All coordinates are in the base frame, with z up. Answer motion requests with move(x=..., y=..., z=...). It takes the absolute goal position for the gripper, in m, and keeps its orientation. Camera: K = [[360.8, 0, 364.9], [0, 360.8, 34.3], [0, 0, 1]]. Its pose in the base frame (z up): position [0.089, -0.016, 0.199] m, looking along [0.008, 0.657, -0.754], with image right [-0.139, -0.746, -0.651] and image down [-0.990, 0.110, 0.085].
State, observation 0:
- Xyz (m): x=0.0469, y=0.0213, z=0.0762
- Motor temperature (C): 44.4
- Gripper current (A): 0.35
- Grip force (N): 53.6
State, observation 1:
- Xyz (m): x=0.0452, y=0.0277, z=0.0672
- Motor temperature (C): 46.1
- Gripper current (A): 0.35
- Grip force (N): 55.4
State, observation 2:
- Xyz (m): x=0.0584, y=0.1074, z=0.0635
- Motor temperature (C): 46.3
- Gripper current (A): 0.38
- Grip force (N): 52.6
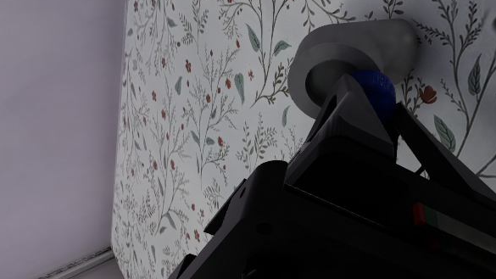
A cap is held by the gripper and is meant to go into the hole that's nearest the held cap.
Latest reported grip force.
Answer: 52.6 N
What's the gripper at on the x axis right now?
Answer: 0.0584 m
